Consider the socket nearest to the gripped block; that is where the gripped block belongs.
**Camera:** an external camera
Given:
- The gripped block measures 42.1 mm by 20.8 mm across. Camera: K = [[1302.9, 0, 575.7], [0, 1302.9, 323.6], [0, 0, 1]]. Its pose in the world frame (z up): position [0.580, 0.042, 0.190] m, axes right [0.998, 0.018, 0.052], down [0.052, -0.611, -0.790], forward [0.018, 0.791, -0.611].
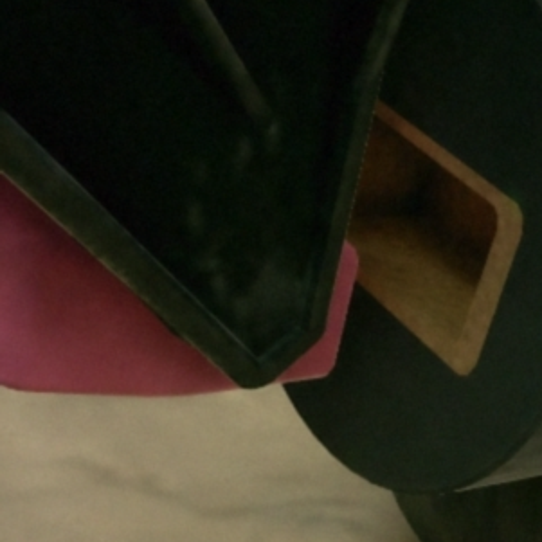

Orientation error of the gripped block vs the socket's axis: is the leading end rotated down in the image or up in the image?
Up

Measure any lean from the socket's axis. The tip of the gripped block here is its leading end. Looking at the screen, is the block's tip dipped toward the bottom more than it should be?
No
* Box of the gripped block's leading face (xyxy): [197, 126, 366, 380]
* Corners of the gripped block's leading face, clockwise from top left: (219, 126), (366, 250), (335, 380), (197, 245)

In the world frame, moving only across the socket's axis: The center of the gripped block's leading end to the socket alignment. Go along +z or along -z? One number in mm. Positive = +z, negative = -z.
10.1

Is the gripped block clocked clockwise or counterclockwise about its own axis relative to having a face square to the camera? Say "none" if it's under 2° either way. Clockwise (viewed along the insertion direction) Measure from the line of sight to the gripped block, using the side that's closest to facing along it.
Clockwise

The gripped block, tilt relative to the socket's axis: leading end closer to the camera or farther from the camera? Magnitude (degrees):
Closer, 1.7°

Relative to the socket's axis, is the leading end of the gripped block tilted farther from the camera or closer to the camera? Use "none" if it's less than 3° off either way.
none
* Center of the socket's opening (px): (390, 211)

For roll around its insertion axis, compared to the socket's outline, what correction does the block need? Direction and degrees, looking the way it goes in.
Clockwise 1.7°

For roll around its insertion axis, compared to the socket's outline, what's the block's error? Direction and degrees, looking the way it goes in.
Counterclockwise 1.7°

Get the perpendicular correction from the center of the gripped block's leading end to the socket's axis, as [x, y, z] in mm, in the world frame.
[9.2, -4.9, 10.1]

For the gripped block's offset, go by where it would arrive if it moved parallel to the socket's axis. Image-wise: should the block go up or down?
Up

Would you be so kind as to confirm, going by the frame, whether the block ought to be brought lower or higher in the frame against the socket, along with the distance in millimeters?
Higher, 5.2 mm
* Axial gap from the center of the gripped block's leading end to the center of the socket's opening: 10.7 mm
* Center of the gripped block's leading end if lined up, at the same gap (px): (327, 210)
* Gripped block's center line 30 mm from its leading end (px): (69, 259)

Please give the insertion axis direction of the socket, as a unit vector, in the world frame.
[0.71, 0.61, -0.35]
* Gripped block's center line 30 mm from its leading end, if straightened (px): (71, 251)

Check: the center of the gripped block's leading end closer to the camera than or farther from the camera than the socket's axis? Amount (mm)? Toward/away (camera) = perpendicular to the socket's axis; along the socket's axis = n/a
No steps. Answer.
Farther, 13.5 mm

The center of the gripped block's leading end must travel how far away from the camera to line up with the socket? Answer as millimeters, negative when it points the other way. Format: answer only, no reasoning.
-13.5
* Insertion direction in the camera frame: [0.70, -0.06, 0.71]
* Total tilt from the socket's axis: 2.6°
